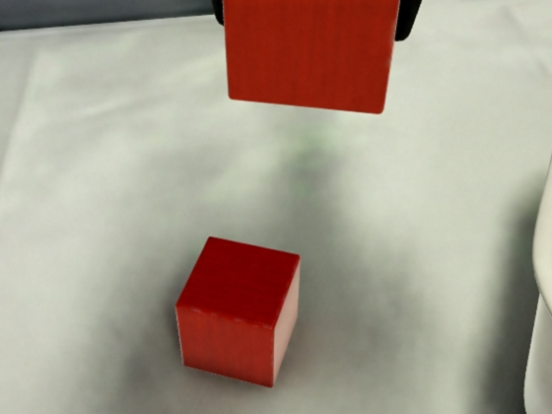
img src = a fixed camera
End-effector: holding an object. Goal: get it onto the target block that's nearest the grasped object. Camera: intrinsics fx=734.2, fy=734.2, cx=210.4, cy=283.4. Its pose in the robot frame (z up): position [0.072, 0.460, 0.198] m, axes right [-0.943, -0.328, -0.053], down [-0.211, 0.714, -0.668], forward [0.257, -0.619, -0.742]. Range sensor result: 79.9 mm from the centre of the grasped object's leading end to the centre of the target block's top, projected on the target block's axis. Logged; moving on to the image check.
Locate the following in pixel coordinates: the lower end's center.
(315, 63)

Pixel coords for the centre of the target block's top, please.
(239, 278)

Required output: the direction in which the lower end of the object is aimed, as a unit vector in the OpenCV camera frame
[0.07, 0.63, 0.77]

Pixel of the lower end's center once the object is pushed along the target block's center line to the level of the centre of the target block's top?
(301, 305)

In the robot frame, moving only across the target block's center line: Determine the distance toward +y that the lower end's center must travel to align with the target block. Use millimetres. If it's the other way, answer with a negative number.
-5.0

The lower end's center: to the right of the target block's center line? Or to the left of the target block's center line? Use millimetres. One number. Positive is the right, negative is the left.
+18.6

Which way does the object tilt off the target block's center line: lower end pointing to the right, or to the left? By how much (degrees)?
right, 1 degree

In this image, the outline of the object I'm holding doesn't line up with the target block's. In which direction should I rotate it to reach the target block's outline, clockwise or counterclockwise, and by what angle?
Clockwise, 5°.

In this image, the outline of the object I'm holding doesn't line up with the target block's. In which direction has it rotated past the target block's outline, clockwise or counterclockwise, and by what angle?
Counterclockwise, 5°.

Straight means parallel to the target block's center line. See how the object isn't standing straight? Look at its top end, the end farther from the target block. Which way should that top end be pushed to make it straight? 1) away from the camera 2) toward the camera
1

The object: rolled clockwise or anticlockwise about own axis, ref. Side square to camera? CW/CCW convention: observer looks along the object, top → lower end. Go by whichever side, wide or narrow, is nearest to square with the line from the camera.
clockwise

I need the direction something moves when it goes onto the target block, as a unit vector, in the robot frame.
[0.00, 0.00, -1.00]

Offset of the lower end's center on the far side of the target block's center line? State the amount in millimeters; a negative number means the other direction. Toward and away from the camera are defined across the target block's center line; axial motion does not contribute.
-10.4

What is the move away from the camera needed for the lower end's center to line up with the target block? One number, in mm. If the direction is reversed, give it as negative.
+10.4

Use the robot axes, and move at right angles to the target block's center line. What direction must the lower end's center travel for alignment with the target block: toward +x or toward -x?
+x

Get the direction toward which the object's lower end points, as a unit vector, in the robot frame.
[0.00, -0.05, -1.00]
